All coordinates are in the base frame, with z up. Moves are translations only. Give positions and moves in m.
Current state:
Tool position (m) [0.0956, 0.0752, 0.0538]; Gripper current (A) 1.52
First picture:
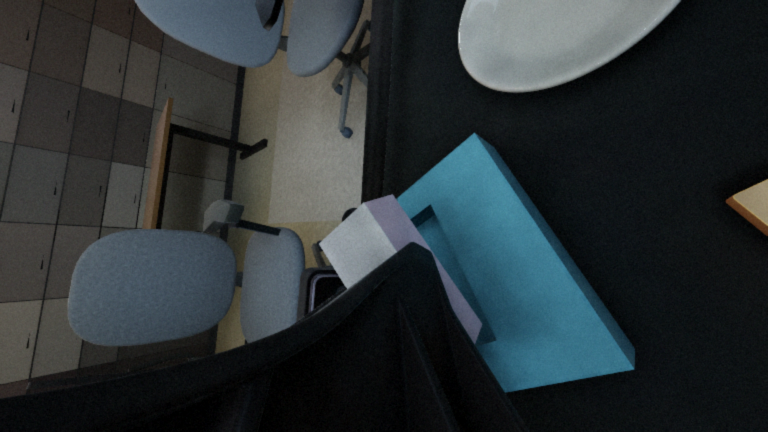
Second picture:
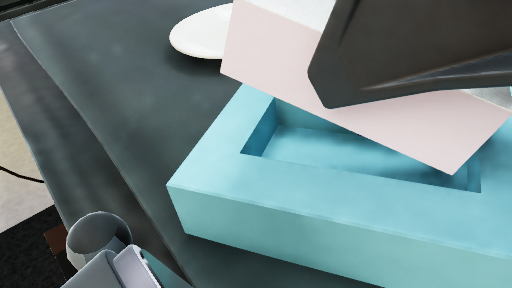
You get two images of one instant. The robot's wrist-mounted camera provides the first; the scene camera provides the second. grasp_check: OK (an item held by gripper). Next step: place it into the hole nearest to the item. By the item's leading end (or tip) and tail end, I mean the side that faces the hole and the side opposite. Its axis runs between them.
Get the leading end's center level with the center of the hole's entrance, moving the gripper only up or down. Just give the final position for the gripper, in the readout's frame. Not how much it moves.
[0.0956, 0.0752, 0.0370]
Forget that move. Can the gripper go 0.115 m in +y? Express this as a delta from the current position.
[0.0000, 0.1150, 0.0000]
